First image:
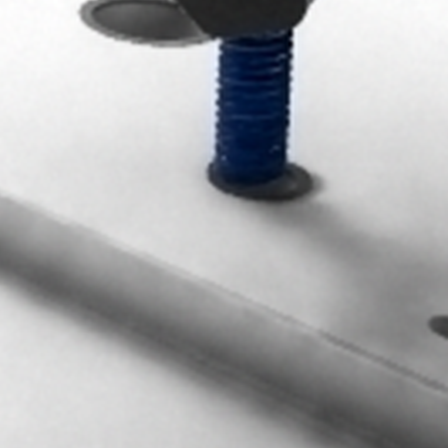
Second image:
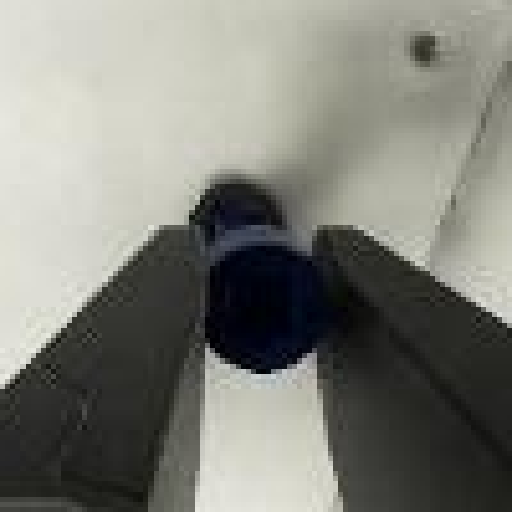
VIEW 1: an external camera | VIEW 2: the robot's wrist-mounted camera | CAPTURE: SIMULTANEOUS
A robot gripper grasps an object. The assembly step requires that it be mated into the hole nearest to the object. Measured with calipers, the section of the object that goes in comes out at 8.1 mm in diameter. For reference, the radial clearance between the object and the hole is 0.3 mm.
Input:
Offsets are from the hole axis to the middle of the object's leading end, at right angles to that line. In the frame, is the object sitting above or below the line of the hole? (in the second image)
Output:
Below
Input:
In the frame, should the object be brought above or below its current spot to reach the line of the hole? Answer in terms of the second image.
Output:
Above
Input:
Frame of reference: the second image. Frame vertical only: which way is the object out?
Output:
Toward the bottom
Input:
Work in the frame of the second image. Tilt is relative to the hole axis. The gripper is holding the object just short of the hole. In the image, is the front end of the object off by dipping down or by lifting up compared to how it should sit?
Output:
up
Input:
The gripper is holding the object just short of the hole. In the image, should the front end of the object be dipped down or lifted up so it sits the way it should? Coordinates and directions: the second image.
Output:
down
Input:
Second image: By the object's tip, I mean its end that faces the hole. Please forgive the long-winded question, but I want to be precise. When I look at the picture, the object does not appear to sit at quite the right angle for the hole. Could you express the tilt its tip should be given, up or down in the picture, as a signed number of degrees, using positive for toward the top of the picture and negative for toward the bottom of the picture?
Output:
-4°
